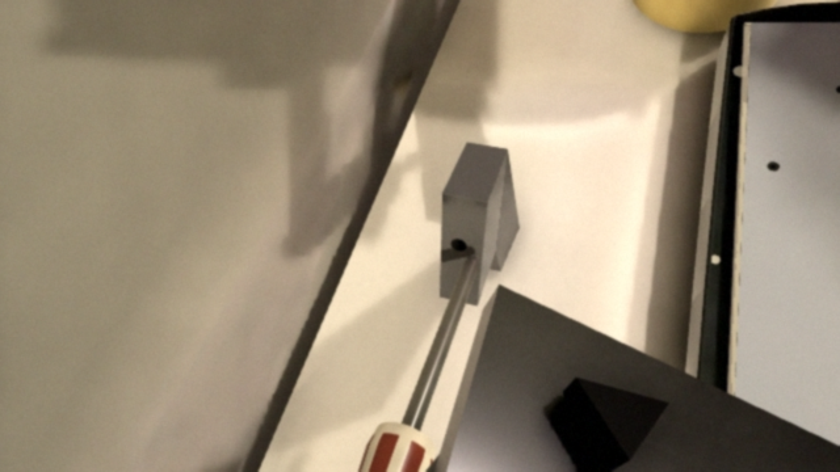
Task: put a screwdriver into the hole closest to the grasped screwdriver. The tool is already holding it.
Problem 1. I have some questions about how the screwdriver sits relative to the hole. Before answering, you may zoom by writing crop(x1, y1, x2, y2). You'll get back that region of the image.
crop(390, 200, 530, 340)
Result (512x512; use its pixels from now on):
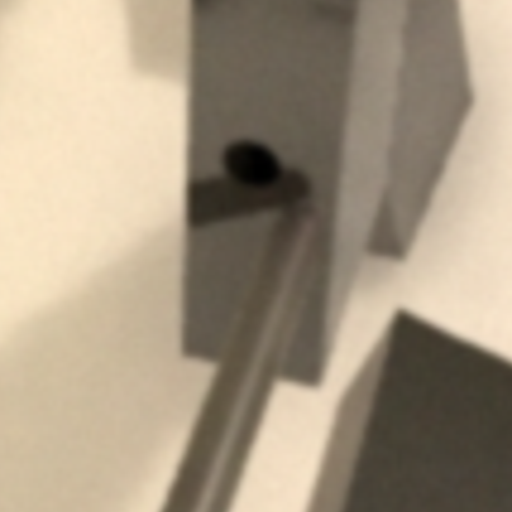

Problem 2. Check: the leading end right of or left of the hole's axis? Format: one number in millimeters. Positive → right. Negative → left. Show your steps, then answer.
Leading end at (314, 189), hole at (251, 163)
Gap along the axis ≈ 2.0 mm
Pushed straight in, it lands at (319, 176)
Its miss has a component of 68.4 px right
Scale that way ≈ 9.66 px/mm
Offset = 68.4 / 9.66 = 7.1 mm
Answer: 7.1

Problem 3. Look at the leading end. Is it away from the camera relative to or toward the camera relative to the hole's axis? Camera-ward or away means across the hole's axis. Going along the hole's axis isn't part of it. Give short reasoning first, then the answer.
Leading end at (314, 189), hole at (251, 163)
Gap along the axis ≈ 2.0 mm
Pushed straight in, it lands at (319, 176)
Its miss has a component of 12.4 px toward the camera
Scale that way ≈ 6.92 px/mm
Offset = 12.4 / 6.92 = 1.8 mm
Answer: toward

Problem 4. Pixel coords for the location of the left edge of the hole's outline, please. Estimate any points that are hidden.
(222, 152)

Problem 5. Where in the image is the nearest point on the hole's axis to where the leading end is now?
(246, 176)

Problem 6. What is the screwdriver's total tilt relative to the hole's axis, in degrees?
1°
